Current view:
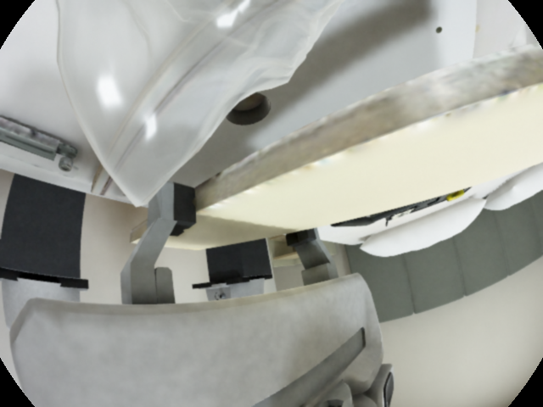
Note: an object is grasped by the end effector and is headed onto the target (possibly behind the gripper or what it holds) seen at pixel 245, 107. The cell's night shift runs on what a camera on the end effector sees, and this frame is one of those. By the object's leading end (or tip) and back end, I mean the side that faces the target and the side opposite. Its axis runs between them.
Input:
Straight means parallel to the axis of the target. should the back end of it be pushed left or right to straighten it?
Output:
right
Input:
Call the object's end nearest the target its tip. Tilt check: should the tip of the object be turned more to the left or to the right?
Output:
left
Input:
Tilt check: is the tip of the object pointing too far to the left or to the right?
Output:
right
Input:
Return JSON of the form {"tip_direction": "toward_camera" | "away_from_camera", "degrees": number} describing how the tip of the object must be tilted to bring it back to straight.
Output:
{"tip_direction": "away_from_camera", "degrees": 2}
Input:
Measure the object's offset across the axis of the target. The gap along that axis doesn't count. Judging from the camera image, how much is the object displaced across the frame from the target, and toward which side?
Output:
14 mm toward the right
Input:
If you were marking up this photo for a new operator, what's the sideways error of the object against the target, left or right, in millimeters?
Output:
Right, 14 mm
